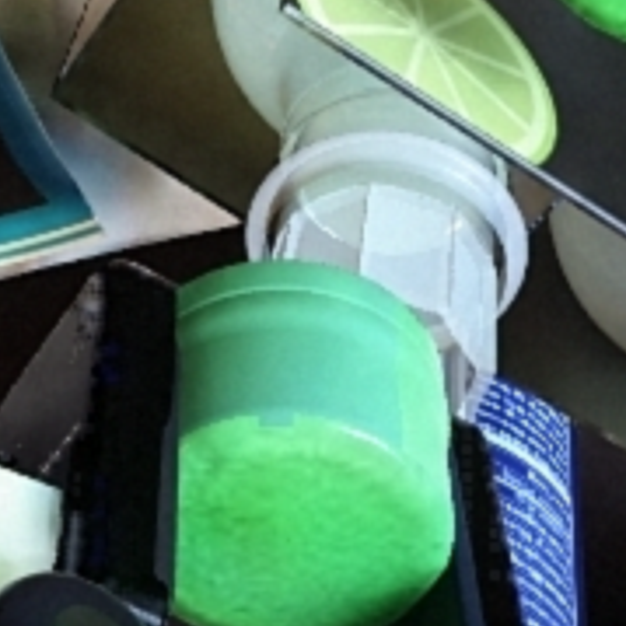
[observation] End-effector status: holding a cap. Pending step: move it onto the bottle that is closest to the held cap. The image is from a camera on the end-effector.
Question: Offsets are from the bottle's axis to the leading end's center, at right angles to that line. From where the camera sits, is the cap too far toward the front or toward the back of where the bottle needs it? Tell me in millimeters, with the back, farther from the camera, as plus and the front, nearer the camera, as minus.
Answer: -3.6 mm

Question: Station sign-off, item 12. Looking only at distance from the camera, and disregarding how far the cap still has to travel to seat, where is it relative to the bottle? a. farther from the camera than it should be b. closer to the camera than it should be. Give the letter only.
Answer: b

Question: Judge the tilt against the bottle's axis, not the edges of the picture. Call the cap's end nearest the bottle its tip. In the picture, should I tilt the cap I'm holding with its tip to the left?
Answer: No

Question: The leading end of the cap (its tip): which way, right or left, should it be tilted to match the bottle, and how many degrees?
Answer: Right, 6.6°

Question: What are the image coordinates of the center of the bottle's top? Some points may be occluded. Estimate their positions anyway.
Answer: (370,372)

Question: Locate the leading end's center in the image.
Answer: (283,381)

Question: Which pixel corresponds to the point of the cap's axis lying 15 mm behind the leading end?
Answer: (284,518)

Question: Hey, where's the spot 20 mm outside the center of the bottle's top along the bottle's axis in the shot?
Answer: (352,548)

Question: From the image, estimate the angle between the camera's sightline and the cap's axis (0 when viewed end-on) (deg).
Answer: 42.3°

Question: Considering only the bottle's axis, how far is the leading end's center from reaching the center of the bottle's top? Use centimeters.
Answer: 0.67 cm

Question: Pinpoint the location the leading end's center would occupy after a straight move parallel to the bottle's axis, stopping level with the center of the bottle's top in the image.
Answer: (292,328)

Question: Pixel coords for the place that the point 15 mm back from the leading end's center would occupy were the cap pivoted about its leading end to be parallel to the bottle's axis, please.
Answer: (260,516)
